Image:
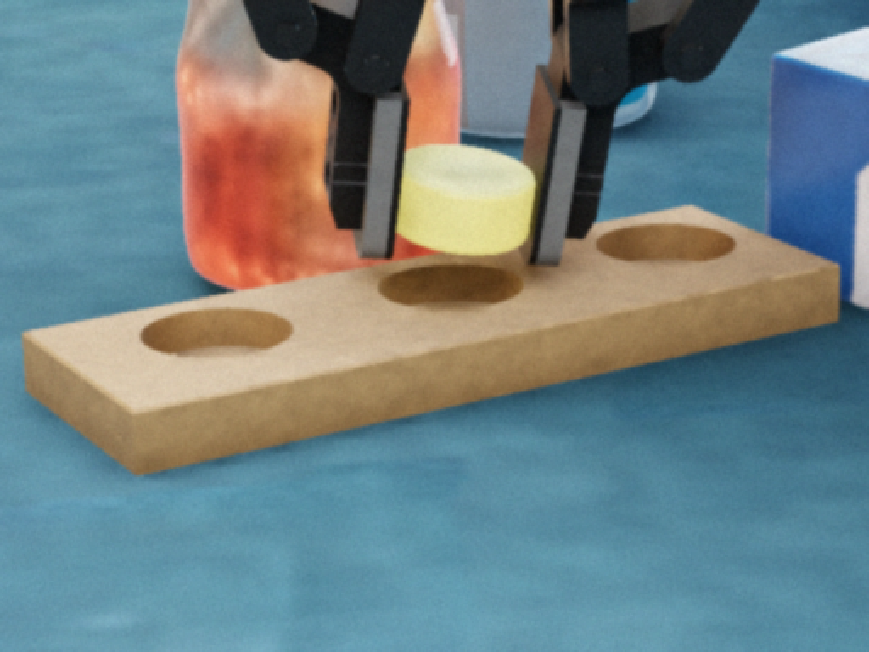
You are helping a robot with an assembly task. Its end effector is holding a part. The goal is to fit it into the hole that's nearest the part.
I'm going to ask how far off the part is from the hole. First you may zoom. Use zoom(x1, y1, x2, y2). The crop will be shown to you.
zoom(320, 90, 600, 370)
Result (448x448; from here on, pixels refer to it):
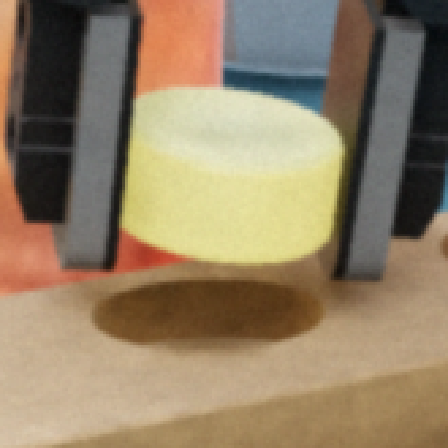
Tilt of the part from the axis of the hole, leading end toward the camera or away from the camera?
Away
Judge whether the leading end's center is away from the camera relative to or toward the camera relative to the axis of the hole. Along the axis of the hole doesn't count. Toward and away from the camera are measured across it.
Away
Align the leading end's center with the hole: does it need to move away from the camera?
No
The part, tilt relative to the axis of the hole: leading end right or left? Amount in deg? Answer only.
Left, 8 degrees
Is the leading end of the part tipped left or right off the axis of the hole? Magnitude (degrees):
Left, 8 degrees
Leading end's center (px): x=218, y=223
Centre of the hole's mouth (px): x=208, y=313
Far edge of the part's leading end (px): x=219, y=182
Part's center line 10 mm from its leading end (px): x=228, y=151
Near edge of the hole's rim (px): x=208, y=350
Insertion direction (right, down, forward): [0.02, 0.95, 0.32]
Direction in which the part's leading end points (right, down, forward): [-0.13, 0.91, 0.40]
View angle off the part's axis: 68 degrees
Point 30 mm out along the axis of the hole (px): x=203, y=89
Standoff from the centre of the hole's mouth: 11.1 mm
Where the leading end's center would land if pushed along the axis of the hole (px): x=220, y=304
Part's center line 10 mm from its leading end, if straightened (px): x=217, y=148
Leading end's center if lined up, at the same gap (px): x=206, y=231
